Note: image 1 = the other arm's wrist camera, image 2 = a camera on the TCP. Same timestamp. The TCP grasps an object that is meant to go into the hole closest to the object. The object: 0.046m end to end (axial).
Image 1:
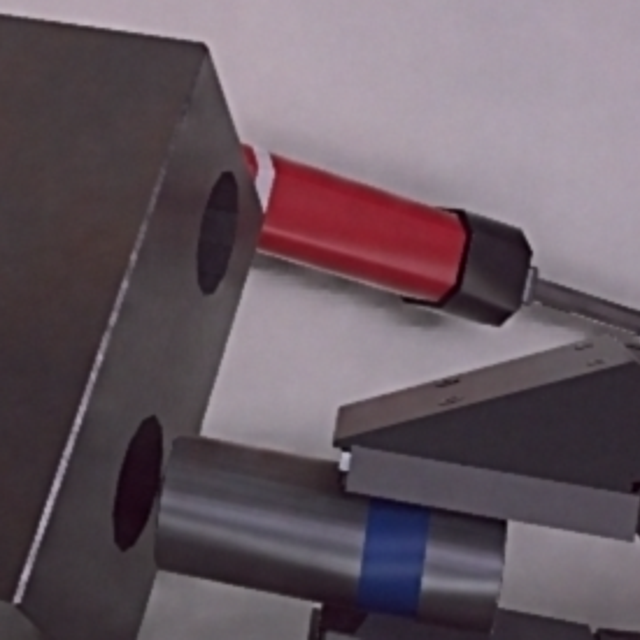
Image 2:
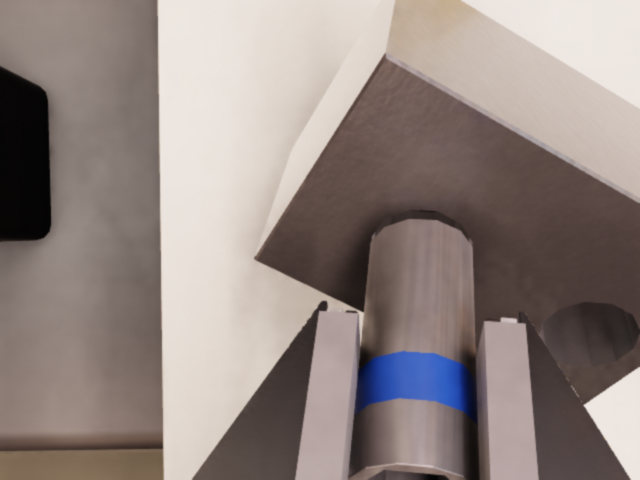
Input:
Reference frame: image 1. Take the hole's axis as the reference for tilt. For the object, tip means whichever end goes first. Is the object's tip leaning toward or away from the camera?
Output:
It's leaning toward the camera.

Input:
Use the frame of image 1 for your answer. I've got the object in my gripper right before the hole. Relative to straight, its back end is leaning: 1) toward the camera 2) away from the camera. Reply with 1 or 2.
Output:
2

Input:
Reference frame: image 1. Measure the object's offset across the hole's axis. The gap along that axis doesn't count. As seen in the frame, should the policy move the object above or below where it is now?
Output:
Above

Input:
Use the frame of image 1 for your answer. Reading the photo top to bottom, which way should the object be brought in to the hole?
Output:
Toward the top

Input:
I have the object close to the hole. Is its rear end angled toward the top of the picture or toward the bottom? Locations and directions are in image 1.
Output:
Top

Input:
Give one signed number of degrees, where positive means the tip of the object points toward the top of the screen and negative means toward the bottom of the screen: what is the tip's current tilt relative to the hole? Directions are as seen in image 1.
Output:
-4

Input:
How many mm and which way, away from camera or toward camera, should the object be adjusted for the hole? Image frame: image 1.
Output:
4.5 mm away from the camera.

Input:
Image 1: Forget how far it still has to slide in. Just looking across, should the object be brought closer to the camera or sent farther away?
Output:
farther away

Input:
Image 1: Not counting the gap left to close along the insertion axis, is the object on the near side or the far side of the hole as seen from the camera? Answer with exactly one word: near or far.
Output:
near
